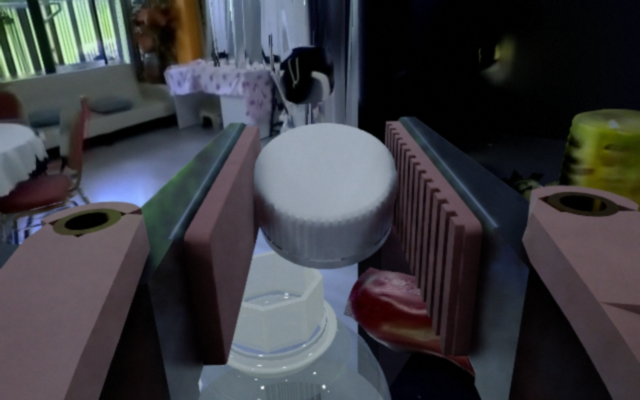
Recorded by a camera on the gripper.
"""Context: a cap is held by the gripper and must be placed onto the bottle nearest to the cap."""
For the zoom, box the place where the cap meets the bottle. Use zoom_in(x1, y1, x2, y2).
zoom_in(210, 60, 520, 370)
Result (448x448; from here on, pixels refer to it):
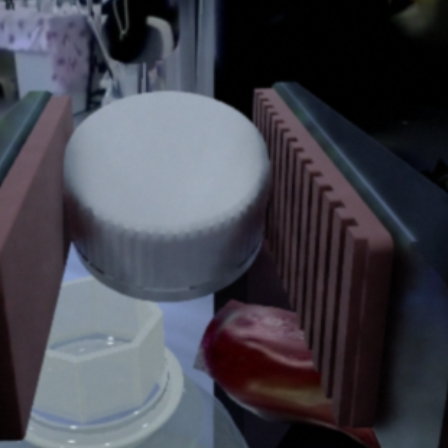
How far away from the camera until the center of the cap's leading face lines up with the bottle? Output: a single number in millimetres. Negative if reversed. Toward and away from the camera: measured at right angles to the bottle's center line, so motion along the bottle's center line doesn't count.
-2
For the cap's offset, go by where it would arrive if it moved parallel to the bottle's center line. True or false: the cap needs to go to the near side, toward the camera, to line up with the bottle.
True
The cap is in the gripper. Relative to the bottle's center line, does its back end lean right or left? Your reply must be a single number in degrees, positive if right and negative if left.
-1
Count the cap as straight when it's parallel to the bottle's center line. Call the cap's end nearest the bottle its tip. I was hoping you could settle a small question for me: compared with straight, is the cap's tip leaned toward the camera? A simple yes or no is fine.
No
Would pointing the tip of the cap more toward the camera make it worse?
No
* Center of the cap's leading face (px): (166, 222)
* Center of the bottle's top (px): (86, 314)
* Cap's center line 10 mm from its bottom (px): (166, 177)
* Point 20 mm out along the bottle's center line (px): (75, 202)
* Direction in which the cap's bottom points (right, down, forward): [0.02, 0.67, 0.74]
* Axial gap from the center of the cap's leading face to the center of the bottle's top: 15 mm
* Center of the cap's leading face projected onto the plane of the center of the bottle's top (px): (169, 302)
